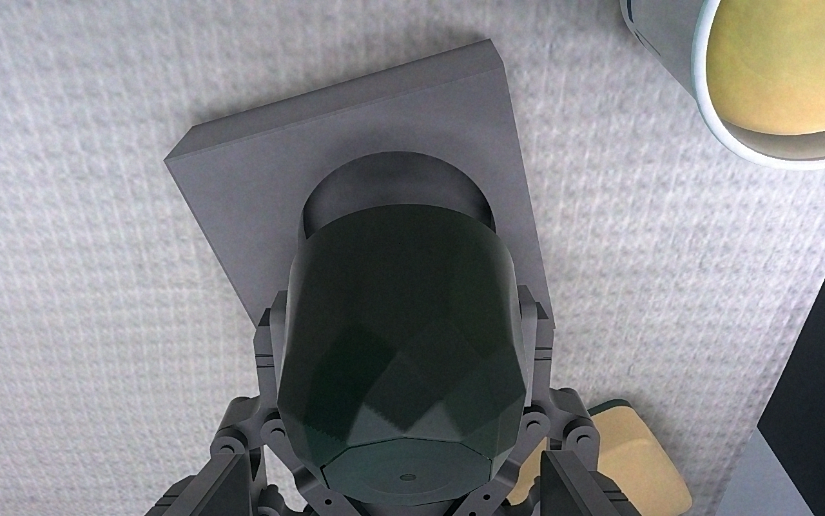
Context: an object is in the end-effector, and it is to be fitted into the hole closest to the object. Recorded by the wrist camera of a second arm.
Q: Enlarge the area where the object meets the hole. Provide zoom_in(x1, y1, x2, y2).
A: zoom_in(120, 16, 620, 516)
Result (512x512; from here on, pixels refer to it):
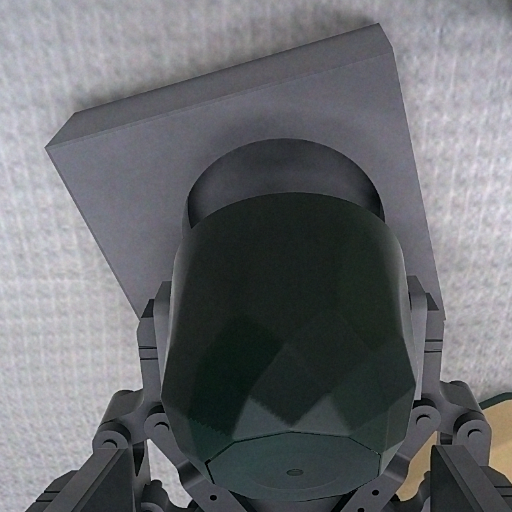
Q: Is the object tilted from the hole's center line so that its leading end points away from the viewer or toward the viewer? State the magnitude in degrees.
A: 16° toward
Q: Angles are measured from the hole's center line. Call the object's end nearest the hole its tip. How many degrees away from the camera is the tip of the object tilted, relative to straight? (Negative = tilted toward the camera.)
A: -16°
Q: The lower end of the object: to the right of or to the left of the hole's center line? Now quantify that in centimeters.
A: 0.21 cm right
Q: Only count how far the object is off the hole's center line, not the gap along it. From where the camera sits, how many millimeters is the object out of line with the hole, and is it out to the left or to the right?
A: 2.1 mm, to the right
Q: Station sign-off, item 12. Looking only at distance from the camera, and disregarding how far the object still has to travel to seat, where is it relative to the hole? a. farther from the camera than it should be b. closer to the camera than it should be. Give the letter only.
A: b
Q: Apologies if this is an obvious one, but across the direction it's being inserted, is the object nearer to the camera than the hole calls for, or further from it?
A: nearer
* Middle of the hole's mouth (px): [284, 233]
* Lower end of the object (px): [290, 274]
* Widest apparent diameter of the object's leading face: 229 px
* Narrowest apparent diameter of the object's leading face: 146 px
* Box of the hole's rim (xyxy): [182, 138, 384, 313]
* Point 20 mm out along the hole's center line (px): [283, 263]
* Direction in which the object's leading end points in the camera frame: [-0.02, -0.75, 0.66]
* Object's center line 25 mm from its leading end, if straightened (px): [289, 322]
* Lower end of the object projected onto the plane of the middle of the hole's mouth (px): [290, 226]
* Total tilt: 16°
